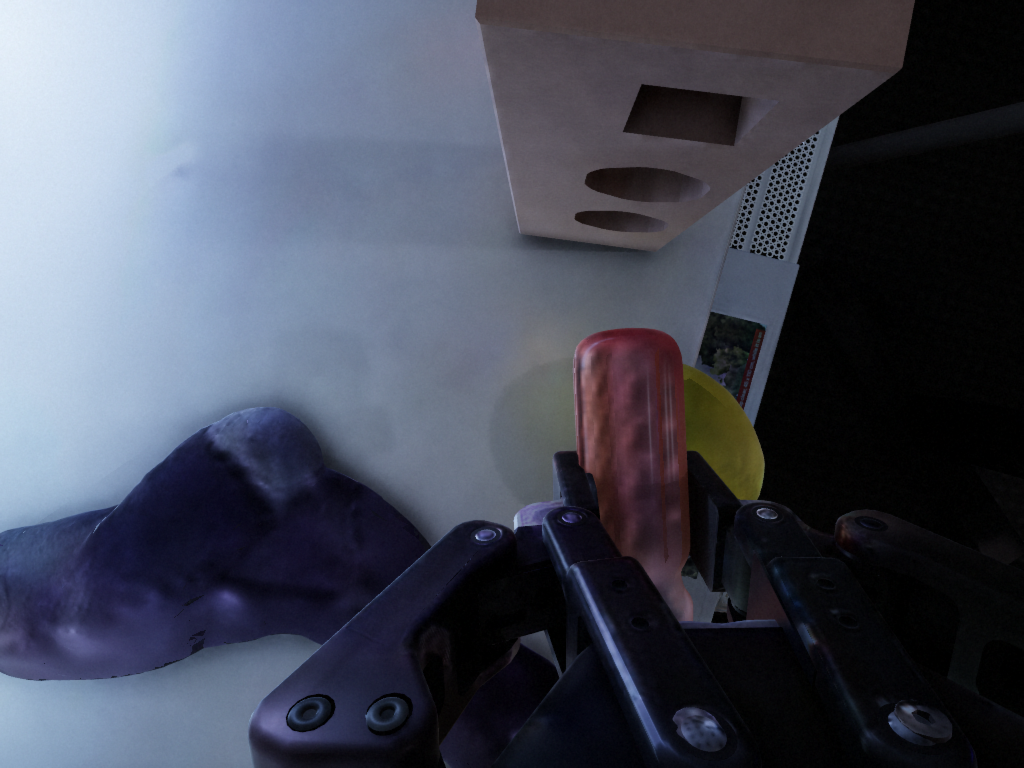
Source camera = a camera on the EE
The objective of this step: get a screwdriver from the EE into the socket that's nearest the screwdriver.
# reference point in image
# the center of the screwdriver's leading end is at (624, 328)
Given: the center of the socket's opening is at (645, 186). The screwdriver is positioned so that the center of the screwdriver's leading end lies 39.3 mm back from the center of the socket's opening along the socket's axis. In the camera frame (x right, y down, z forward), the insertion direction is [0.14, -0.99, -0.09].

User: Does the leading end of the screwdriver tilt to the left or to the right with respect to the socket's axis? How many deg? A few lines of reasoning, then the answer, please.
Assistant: Leading end at (624, 328)
50 mm back along its center line: (633, 515)
If it were straight, that would be at (596, 510)
The difference has a component of 37.2 px to the right
At about 3.78 px/mm, that's 37.2 / 3.78 = 9.8 mm
Its rear end leans asin(9.8 / 50) = 11° that way, so its leading end points to the left
So: left, 11°
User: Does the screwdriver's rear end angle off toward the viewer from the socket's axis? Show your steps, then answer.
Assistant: If it were straight, the screwdriver would be seen about 88° from end-on
It's seen about 86° from end-on
Its rear end leans 88 - 86 = 2° toward the viewer, so its leading end points away from the viewer
So: yes
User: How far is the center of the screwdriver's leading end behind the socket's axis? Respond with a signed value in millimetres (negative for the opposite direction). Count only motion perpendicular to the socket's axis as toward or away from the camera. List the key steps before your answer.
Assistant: Leading end at (624, 328), socket at (645, 186)
Gap along the axis ≈ 39.3 mm
Pushed straight in, it lands at (647, 178)
Its miss has a component of 8.1 px toward the viewer
Scale that way ≈ 1.06 px/mm
Offset = 8.1 / 1.06 = 7.6 mm
So: -7.6
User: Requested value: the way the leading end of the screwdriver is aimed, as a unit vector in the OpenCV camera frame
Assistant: [-0.05, -1.00, -0.01]
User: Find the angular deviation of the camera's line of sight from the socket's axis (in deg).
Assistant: 75°
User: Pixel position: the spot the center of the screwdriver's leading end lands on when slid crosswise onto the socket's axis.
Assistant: (623, 329)
